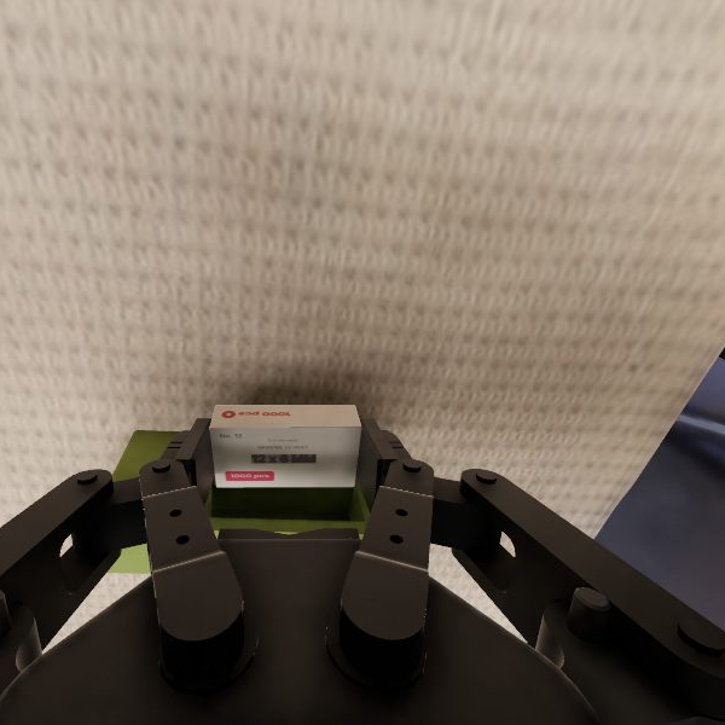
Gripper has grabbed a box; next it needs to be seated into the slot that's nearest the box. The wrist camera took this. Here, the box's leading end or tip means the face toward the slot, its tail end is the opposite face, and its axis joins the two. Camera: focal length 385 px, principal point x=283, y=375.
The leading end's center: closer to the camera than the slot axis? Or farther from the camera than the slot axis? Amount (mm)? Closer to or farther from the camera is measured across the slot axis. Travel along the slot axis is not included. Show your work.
Leading end at x=285, y=474, slot at x=284, y=498
Gap along the axis ≈ 3.2 mm
Pushed straight in, it lands at x=284, y=480
Its miss has a component of 18.4 px farther from the camera
Scale that way ≈ 1.81 px/mm
Offset = 18.4 / 1.81 = 10.2 mm
So: farther, 10.2 mm
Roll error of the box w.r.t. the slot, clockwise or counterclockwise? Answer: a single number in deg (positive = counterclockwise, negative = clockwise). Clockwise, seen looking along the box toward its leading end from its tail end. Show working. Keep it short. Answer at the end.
Across its leading end, its midline runs from x=218, y=474 to x=351, y=474
Matched to the slot, that would run from x=218, y=475 to x=351, y=473
So it's rolled about 1° clockwise
So: -1
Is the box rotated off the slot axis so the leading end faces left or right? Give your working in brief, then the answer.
Leading end at x=285, y=474
20 mm back along its center line: x=285, y=436
If it were straight, that would be at x=289, y=436
The difference has a component of 3.6 px left
At about 2.56 px/mm, that's 3.6 / 2.56 = 1.4 mm
Its tail end leans asin(1.4 / 20) = 4° that way, so its leading end points right
So: right
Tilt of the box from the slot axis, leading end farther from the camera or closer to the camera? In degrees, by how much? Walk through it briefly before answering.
Leading end at x=285, y=474
20 mm back along its center line: x=285, y=436
If it were straight, that would be at x=289, y=436
The difference has a component of 0.4 px closer to the camera
At about 1.58 px/mm, that's 0.4 / 1.58 = 0.3 mm
Its tail end leans asin(0.3 / 20) = 1° that way, so its leading end points farther from the camera
So: farther, 1°
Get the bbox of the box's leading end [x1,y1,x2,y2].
[215, 462, 354, 488]
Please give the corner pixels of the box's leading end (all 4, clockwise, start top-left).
x=221, y=462, x=348, y=462, x=354, y=487, x=215, y=488
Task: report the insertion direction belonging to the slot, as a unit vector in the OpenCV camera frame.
[-0.07, 0.87, 0.48]
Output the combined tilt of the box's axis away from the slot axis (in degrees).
4°
